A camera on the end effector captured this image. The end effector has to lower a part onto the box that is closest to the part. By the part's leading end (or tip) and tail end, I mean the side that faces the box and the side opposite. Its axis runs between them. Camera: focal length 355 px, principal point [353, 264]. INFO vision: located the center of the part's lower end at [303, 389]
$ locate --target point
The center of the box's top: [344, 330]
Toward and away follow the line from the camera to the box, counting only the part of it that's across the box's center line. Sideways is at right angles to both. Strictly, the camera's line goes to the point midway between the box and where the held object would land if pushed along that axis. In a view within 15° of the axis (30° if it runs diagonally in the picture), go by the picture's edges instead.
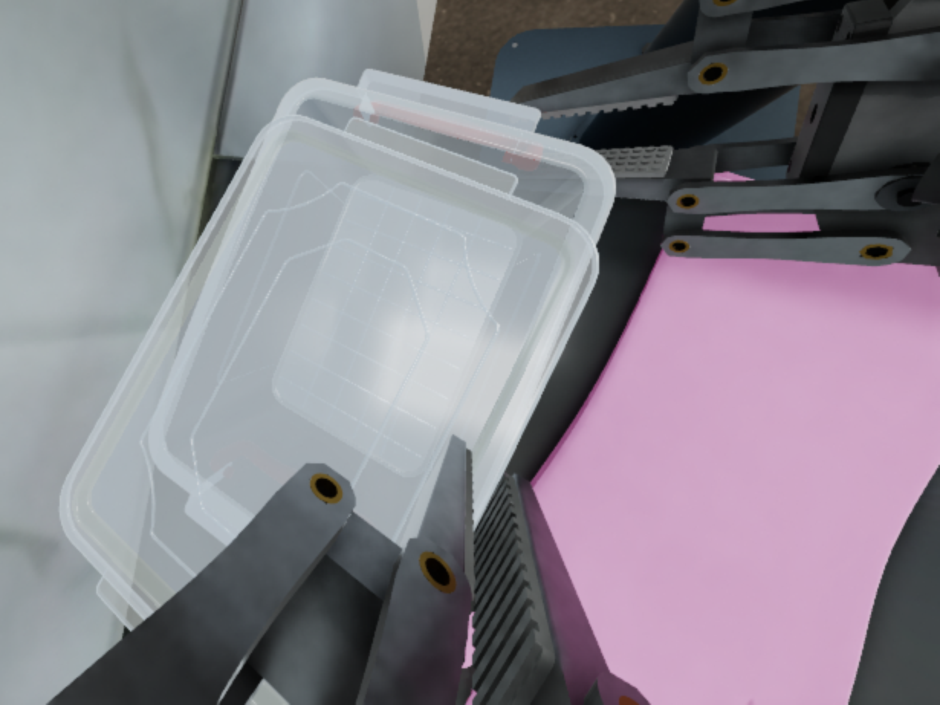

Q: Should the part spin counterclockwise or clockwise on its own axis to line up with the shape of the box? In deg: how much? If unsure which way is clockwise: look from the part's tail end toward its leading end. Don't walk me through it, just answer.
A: Counterclockwise, 3°
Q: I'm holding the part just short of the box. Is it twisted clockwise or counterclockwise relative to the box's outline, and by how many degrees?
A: Clockwise, 3 degrees.
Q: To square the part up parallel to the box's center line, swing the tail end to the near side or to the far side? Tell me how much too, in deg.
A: Far side, 5°
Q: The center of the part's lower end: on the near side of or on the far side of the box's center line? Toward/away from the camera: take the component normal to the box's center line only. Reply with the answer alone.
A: Far side
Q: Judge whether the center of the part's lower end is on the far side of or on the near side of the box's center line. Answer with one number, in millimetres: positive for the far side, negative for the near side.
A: 19.0
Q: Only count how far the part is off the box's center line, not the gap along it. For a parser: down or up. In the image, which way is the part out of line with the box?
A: down
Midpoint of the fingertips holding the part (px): [472, 495]
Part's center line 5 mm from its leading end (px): [298, 391]
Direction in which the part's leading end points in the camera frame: [0.23, 0.18, 0.95]
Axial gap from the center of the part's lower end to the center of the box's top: 14.0 mm
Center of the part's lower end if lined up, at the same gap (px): [332, 334]
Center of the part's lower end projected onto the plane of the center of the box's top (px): [318, 380]
